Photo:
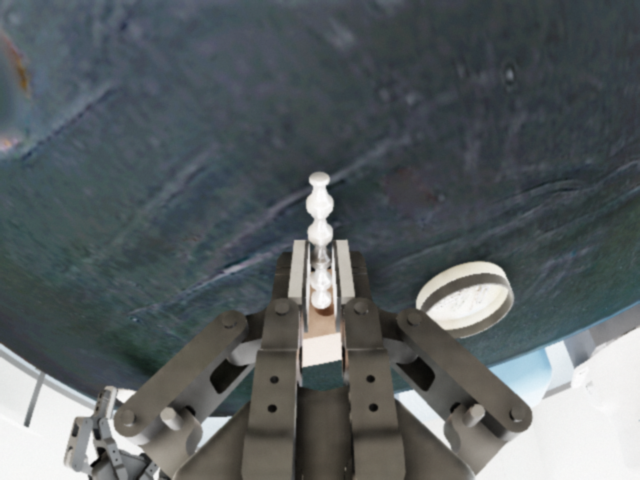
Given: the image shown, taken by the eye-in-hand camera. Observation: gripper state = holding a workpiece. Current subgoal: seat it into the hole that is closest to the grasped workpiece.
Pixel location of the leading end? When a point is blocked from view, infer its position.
[321, 301]

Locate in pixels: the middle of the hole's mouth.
[325, 306]

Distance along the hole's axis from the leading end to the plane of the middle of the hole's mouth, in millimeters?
5.1 mm

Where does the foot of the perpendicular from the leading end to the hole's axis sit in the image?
[326, 301]

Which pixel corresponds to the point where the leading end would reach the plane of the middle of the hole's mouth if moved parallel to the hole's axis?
[321, 306]

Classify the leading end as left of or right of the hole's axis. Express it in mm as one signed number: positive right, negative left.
-2.7

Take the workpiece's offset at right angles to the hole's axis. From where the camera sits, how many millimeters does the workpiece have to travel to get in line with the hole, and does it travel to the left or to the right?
2.7 mm, to the right

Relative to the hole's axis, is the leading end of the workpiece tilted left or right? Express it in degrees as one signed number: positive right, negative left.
+1

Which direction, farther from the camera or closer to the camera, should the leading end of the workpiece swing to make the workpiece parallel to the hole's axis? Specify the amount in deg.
0°

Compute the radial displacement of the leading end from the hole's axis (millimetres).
2.7 mm
